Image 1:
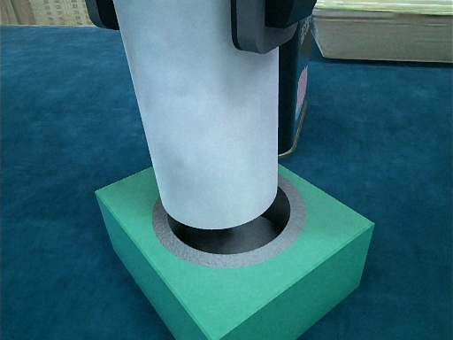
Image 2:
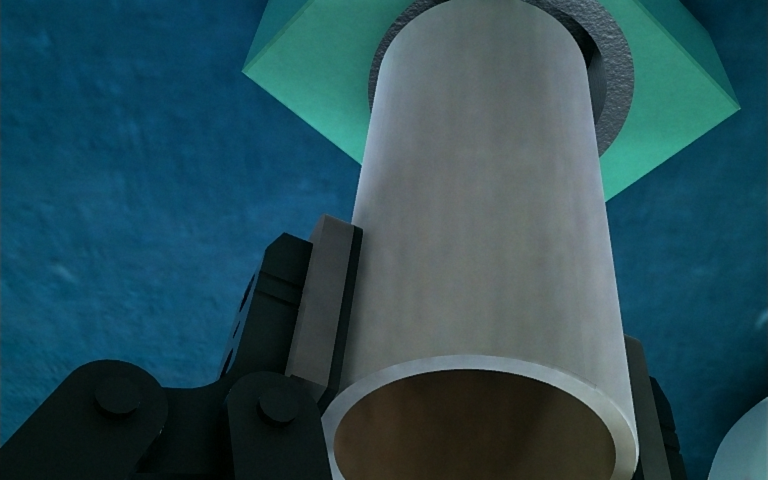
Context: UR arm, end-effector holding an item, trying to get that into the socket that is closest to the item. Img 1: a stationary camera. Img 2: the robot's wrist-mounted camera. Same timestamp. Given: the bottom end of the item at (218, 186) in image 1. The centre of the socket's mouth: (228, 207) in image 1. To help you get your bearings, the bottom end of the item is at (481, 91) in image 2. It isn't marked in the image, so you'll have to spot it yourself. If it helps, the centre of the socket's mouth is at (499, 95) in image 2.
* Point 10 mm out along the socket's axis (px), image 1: (227, 187)
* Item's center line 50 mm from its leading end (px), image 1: (205, 67)
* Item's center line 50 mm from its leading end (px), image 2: (477, 242)
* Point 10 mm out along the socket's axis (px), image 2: (500, 119)
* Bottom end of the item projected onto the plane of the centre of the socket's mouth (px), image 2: (480, 77)
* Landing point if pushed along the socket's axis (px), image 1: (219, 198)
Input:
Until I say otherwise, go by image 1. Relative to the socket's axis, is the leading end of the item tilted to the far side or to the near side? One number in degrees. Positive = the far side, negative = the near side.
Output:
1
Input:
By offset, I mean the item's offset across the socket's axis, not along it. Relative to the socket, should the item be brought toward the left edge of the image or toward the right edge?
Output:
It should be brought toward the right edge.
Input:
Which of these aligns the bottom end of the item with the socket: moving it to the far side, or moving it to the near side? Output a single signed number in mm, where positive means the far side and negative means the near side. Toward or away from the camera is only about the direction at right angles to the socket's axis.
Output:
-5.6
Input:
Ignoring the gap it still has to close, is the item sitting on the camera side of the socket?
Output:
No
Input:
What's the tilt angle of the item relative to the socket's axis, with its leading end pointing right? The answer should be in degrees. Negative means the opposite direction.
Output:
2
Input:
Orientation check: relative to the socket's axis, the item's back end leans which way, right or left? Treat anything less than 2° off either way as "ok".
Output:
ok
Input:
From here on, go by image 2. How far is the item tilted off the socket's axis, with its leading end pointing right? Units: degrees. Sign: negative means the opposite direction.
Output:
1
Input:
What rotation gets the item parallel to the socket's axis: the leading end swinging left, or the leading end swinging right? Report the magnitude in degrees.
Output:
Left, 1°
